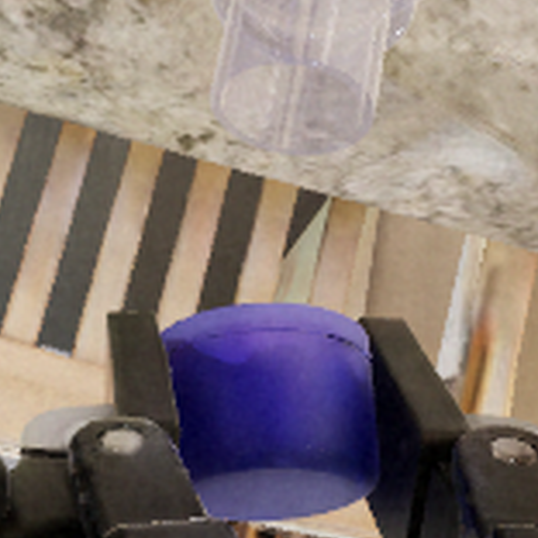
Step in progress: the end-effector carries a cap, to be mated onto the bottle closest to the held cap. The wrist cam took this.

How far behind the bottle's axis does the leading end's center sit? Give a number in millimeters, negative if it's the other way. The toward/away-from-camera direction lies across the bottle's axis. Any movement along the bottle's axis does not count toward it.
5.2
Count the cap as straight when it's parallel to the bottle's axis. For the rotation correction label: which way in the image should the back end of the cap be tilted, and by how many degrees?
Left, 13°
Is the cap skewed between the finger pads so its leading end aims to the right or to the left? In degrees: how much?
0 degrees
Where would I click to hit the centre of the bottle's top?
[290, 109]
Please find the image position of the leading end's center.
[257, 348]
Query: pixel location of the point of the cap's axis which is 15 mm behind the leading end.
[263, 448]
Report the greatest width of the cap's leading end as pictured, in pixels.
220
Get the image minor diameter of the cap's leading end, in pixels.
87
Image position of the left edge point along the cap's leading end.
[148, 351]
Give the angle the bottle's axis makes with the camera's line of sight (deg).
54
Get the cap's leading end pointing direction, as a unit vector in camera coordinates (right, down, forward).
[0.00, -0.90, 0.43]
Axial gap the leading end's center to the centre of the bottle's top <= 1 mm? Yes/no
No
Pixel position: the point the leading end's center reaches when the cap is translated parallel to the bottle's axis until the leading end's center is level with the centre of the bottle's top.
[297, 129]
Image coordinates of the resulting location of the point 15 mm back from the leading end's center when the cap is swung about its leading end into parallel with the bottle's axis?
[238, 446]
